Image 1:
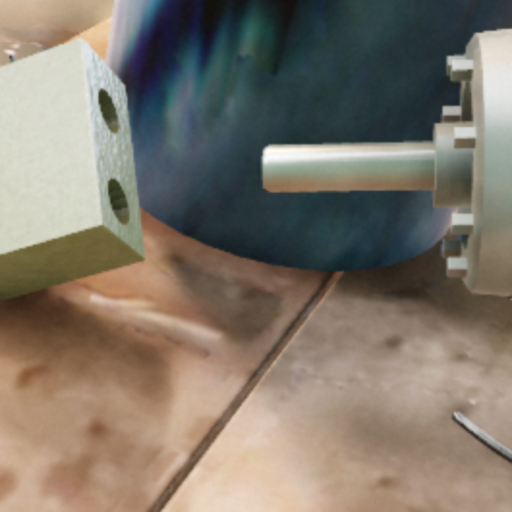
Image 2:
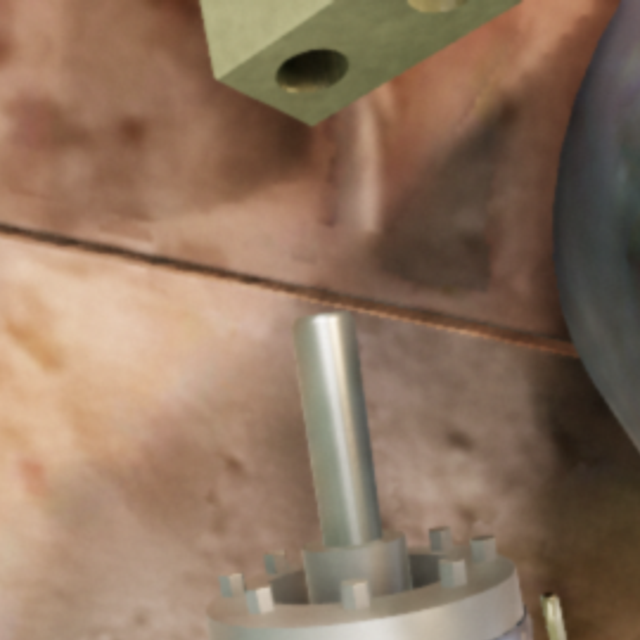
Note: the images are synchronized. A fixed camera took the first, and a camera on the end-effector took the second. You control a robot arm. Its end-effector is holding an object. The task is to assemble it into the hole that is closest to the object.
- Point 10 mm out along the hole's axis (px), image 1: (168, 186)

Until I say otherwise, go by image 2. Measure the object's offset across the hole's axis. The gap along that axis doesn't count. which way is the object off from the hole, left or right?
left

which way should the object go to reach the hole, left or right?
right
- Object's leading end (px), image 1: (264, 168)
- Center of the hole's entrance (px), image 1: (118, 201)
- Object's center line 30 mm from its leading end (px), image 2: (355, 555)
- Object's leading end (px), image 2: (321, 314)
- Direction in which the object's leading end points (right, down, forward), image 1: [-0.98, -0.01, 0.22]
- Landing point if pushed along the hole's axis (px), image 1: (114, 213)
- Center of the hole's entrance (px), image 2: (312, 71)

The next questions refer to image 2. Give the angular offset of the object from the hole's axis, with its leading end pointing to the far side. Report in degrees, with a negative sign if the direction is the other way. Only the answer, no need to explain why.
-16

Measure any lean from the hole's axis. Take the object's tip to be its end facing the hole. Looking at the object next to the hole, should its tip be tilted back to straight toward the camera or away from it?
Its tip should be tilted back away from the camera.

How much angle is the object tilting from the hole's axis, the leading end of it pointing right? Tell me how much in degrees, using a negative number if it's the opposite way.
3

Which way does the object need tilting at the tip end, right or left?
Left
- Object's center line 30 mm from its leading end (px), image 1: (446, 165)
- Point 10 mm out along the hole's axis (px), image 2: (327, 156)
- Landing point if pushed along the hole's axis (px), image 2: (278, 78)

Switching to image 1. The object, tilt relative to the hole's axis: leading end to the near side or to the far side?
Near side

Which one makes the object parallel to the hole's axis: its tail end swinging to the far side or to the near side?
Near side

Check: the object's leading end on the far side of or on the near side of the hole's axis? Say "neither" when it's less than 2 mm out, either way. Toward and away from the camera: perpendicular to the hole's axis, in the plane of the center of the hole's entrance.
Near side

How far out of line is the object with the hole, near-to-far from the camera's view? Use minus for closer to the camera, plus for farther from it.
-4 mm
